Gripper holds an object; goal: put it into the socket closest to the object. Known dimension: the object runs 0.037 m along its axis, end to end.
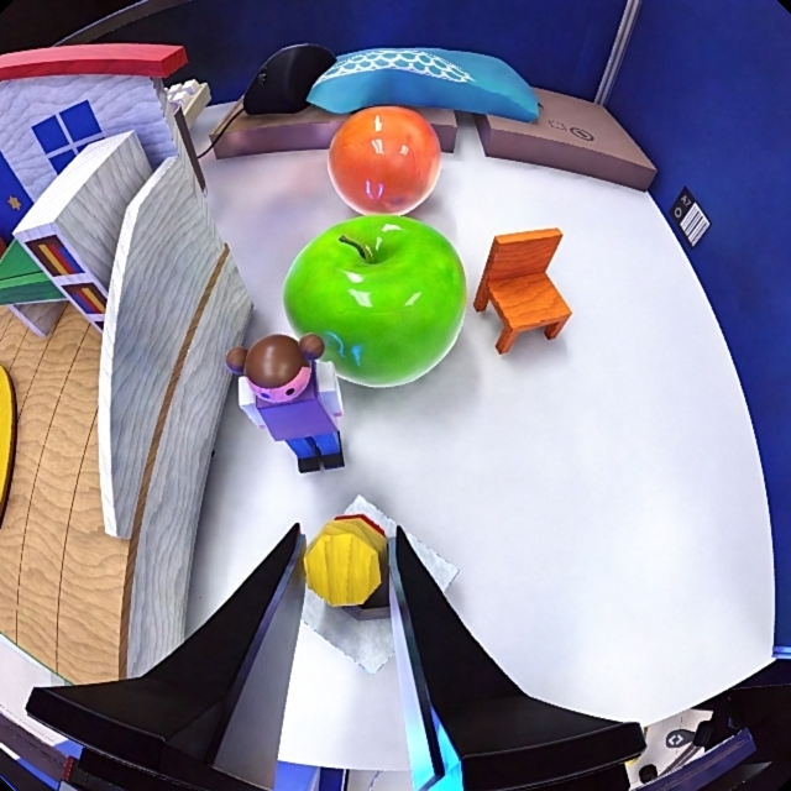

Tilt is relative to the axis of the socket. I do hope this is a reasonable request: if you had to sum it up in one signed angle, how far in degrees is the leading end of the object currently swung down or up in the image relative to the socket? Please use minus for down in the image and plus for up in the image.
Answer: +12°

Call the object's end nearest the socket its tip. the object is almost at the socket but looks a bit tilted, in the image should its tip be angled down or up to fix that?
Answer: its tip should be angled down.

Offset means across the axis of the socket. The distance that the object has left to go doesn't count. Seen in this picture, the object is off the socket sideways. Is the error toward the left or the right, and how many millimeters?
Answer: Toward the left, 6 mm

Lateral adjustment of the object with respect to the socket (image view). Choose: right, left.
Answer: Right

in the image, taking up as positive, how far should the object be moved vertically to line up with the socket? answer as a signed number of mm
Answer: -12 mm

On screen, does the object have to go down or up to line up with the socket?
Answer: Down
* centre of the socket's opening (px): (371, 578)
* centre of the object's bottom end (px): (354, 545)
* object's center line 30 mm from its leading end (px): (345, 564)
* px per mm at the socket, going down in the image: 2.8
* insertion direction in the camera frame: [-0.03, 0.41, 0.91]
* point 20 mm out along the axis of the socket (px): (368, 582)
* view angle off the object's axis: 11°
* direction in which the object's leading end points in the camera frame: [-0.03, 0.22, 0.98]
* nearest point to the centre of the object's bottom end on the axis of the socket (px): (370, 579)
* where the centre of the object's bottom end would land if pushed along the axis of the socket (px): (355, 545)
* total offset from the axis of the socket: 13 mm
